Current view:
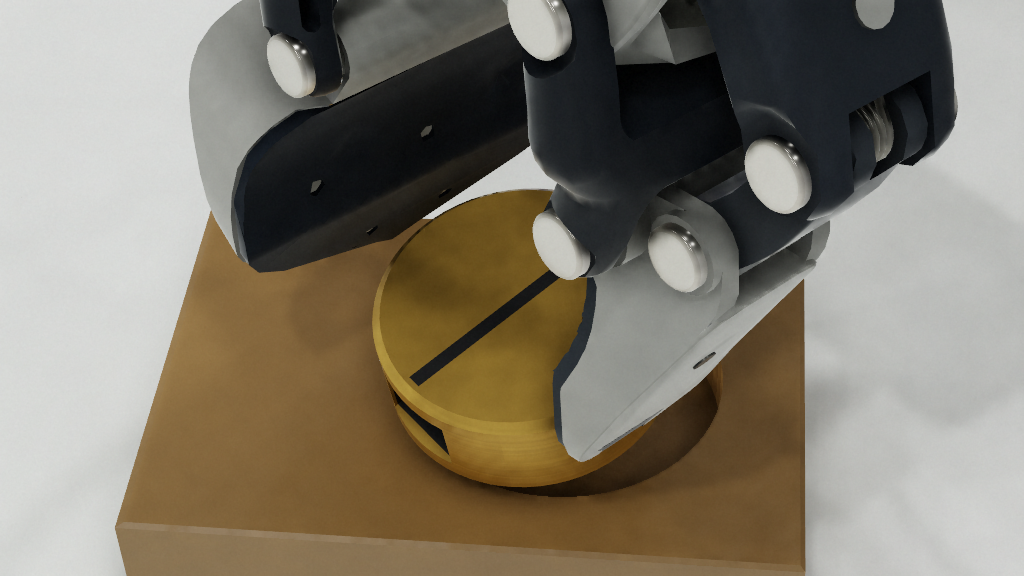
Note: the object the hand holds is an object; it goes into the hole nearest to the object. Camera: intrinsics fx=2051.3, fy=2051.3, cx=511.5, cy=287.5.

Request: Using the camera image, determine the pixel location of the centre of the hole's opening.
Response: [562, 373]
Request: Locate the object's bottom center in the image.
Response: [532, 366]
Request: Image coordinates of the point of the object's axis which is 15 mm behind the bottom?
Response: [519, 305]
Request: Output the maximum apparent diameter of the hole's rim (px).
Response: 320 px
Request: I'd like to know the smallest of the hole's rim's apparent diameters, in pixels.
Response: 233 px
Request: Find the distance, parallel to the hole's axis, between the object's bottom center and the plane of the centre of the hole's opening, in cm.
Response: 0.6 cm
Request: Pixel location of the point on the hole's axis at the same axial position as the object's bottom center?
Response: [562, 342]
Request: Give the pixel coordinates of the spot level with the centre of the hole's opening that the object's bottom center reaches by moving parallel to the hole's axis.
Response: [532, 397]
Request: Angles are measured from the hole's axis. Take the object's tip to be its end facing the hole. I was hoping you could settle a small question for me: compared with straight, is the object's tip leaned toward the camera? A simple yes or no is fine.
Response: No
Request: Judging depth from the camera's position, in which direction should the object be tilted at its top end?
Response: Away from the camera's position
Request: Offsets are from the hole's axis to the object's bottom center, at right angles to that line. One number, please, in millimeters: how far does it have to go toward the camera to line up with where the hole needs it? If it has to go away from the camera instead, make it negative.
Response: -5 mm
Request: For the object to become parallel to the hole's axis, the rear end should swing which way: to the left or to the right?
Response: right
